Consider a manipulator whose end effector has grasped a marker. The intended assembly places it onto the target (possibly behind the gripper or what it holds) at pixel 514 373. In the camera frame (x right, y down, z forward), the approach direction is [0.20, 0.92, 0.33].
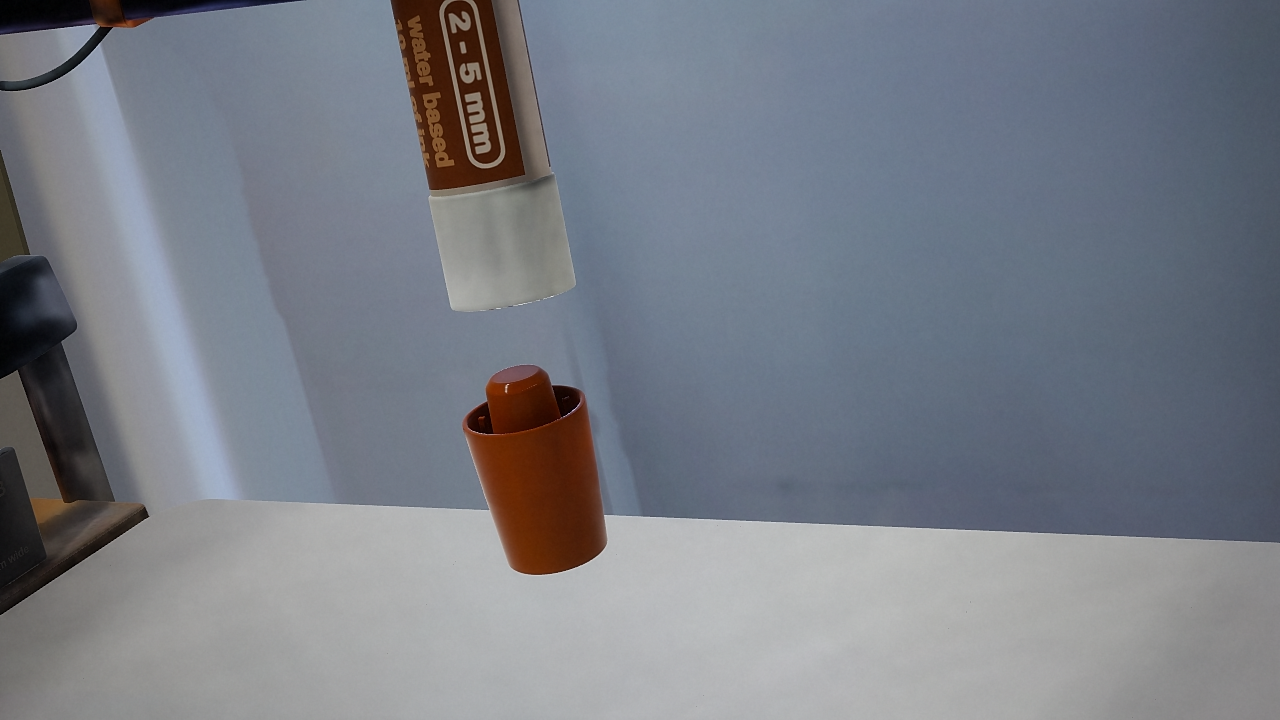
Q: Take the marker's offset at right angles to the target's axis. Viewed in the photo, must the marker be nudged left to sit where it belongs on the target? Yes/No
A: Yes
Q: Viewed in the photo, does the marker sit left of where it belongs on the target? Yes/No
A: No
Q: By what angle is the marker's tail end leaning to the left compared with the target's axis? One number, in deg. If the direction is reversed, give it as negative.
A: -2
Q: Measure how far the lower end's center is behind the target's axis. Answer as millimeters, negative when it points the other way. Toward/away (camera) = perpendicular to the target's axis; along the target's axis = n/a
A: 2.8
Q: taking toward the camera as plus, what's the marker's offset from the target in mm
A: -2.8 mm
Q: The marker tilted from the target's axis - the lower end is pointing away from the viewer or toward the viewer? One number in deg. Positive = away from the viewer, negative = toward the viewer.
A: -8
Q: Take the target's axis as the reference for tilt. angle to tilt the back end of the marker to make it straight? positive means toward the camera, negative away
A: +8°
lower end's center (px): x=513, y=297
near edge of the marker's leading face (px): x=516, y=306
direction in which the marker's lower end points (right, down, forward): [0.18, 0.97, 0.19]
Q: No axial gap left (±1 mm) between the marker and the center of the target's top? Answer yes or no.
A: no
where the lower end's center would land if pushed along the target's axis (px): x=530, y=363
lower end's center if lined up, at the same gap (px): x=498, y=306
